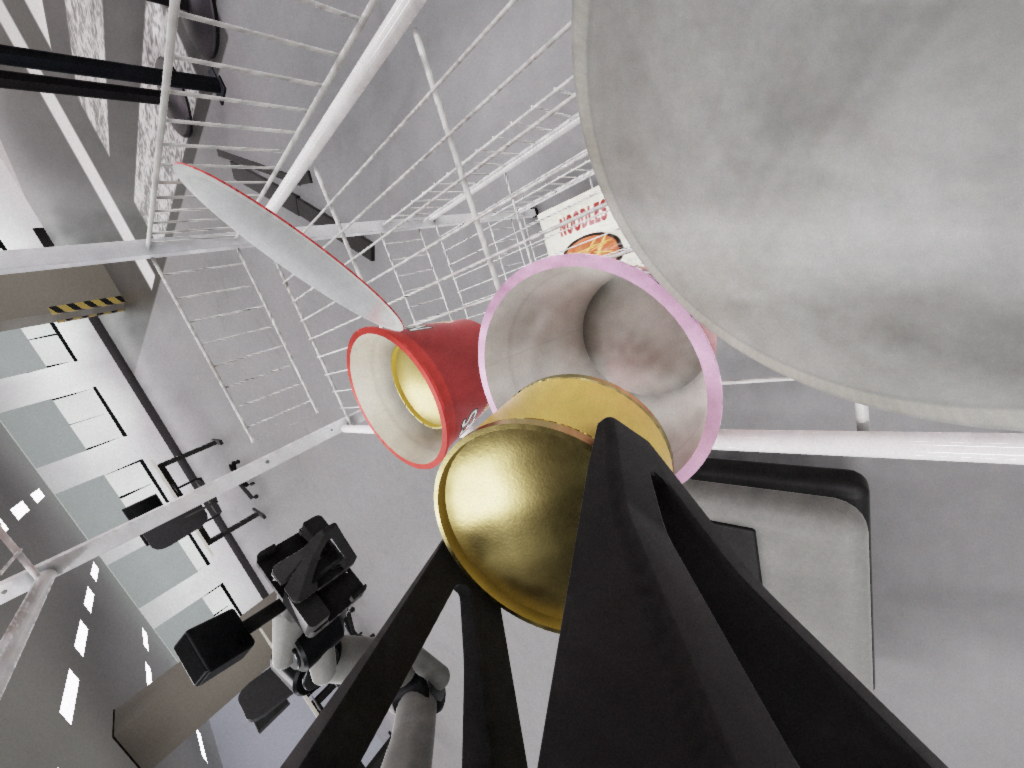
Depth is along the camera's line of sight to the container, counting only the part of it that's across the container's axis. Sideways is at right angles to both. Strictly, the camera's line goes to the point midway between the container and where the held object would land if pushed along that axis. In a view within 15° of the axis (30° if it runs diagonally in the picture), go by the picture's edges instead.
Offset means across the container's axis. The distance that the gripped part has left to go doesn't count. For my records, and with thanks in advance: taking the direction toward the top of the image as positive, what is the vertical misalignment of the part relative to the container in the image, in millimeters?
-18 mm

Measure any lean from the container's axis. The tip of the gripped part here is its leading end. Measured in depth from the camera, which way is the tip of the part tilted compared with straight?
Away from the camera

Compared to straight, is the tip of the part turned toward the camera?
No

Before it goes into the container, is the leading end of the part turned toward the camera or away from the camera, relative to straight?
away
